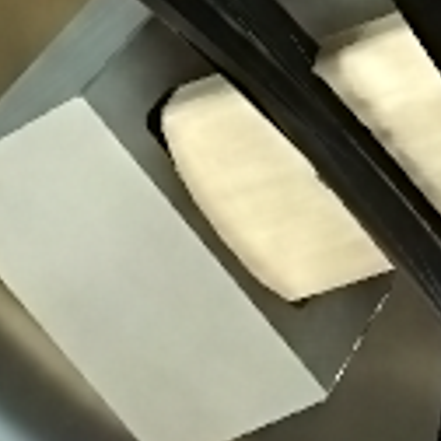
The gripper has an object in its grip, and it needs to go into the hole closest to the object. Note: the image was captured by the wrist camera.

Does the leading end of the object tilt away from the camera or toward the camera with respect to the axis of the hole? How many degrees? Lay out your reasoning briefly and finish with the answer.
If it were straight, the object would be seen about 48° from end-on
It's seen about 51° from end-on
Its tail end leans 51 - 48 = 3° away from the camera, so its leading end points toward the camera
So: toward, 3 degrees
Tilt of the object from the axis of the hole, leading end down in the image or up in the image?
up
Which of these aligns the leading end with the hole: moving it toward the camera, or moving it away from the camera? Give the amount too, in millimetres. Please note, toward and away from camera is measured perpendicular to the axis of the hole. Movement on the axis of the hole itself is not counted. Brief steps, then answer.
Leading end at (211, 202), hole at (235, 198)
Gap along the axis ≈ 0.6 mm
Pushed straight in, it lands at (207, 204)
Its miss has a component of 27.4 px toward the camera
Scale that way ≈ 6.06 px/mm
Offset = 27.4 / 6.06 = 4.5 mm
So: away, 4.5 mm
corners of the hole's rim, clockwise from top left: (172, 82), (326, 271), (298, 315), (139, 122)
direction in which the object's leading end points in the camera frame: [-0.80, 0.35, 0.48]
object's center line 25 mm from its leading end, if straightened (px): (369, 122)
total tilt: 6 degrees
